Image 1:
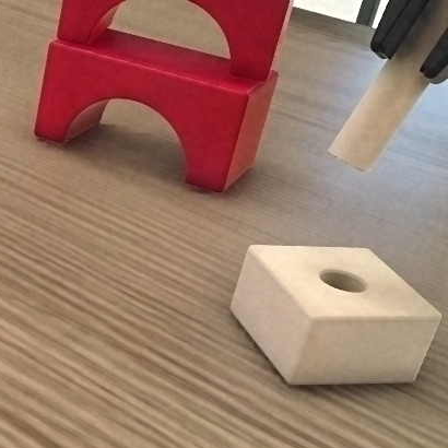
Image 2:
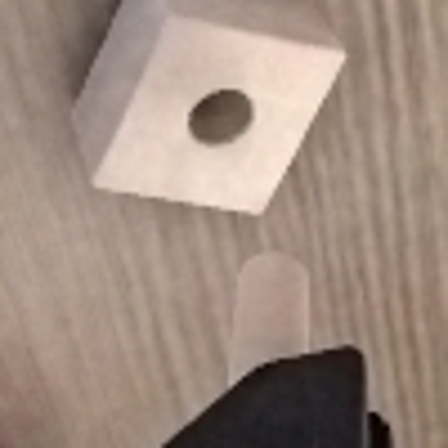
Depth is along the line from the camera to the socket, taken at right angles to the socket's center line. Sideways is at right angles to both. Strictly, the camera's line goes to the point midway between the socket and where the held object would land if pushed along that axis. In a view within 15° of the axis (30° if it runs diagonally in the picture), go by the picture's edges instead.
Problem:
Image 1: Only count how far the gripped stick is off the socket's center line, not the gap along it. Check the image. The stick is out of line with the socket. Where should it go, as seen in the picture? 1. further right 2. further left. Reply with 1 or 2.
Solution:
1
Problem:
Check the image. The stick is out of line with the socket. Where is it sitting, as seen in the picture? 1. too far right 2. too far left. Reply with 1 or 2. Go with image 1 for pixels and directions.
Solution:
2
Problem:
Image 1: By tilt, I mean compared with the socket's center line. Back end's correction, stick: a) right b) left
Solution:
b
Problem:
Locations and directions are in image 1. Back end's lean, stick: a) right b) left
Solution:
a
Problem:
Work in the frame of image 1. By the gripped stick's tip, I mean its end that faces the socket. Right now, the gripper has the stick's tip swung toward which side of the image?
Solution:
Left
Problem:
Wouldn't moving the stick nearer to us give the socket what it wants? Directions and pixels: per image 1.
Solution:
Yes
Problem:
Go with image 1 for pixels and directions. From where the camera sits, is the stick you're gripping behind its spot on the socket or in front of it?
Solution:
Behind
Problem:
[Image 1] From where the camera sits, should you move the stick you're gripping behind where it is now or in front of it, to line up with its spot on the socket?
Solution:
In front
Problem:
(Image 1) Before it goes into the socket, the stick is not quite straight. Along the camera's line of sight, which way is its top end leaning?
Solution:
Away from the camera
